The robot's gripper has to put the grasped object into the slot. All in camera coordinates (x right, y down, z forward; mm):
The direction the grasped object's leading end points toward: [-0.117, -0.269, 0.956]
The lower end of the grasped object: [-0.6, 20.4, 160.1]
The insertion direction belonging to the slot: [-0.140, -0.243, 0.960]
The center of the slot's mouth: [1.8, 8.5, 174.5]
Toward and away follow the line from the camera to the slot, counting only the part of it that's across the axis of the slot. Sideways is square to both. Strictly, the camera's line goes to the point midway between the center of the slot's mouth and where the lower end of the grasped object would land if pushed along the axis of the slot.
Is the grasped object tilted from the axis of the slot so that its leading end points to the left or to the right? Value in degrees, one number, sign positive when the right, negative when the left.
2

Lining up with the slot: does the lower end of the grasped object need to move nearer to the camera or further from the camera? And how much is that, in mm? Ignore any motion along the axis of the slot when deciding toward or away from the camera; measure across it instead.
nearer, 6 mm

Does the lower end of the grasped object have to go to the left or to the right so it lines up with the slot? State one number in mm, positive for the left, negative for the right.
-7

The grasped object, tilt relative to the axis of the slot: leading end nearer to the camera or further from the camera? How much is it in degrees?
nearer, 1°
